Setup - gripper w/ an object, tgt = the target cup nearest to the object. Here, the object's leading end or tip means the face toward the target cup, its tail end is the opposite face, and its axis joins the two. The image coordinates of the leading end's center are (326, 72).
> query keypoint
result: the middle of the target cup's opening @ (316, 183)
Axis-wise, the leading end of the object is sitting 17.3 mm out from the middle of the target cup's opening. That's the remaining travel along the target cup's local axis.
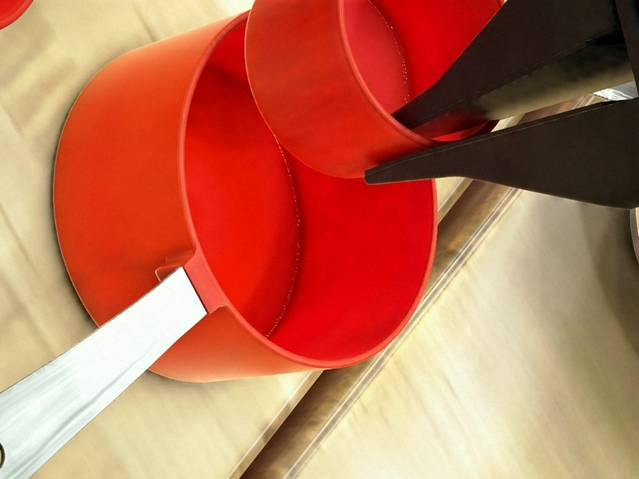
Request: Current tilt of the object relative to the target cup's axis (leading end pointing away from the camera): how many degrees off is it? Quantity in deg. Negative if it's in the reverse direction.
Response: 4.8

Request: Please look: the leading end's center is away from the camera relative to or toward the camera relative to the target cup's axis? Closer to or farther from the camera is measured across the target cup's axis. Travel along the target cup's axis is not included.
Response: Toward

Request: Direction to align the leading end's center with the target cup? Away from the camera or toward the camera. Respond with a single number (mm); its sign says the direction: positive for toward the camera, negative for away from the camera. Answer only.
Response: -6.2

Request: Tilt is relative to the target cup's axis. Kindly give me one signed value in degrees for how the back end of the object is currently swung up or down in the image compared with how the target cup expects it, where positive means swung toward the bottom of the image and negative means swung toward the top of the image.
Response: -3.8°

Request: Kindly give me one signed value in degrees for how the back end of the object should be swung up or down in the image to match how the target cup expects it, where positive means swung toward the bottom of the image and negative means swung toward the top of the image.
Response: +3.8°
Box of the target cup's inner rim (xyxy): [184, 11, 432, 359]
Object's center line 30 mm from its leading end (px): (414, 37)
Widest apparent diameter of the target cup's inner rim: 352 px
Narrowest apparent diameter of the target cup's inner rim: 240 px
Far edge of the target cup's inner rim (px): (425, 152)
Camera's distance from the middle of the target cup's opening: 50.7 cm
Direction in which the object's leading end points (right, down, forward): [-0.64, 0.19, 0.74]
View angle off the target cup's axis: 47.3°
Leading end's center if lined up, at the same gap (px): (369, 171)
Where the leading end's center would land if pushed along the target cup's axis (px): (272, 86)
